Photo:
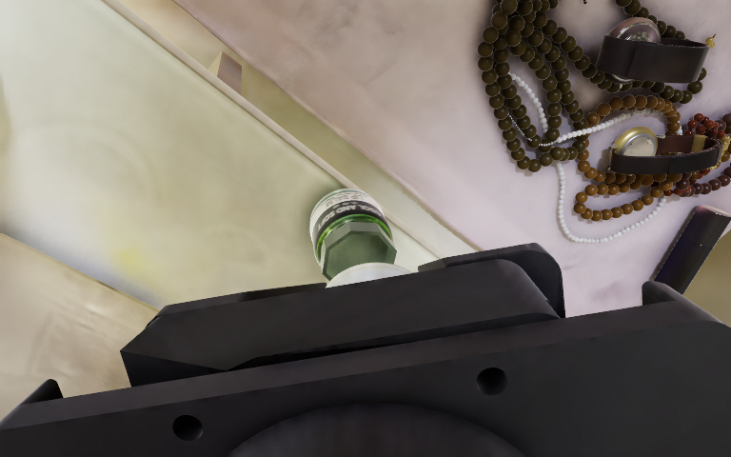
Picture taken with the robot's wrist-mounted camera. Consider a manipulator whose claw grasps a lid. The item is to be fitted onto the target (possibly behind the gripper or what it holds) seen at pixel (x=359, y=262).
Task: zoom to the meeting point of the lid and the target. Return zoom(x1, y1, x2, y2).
zoom(260, 150, 480, 370)
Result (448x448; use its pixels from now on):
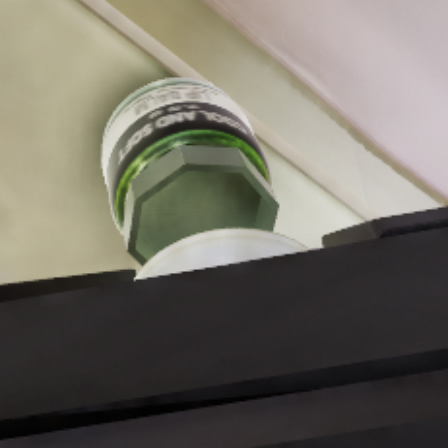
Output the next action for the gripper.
Swing the lid's tail end 9.5° to the right and 5.3° toward the viewer, pivoting on its leading end. Then push it straight on.
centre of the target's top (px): (203, 228)
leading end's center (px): (231, 304)
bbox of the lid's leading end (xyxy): [126, 226, 335, 373]
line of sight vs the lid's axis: 47.0°
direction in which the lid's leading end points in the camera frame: [-0.06, -0.62, 0.78]
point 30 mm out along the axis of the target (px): (241, 342)
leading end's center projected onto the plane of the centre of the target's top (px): (204, 226)
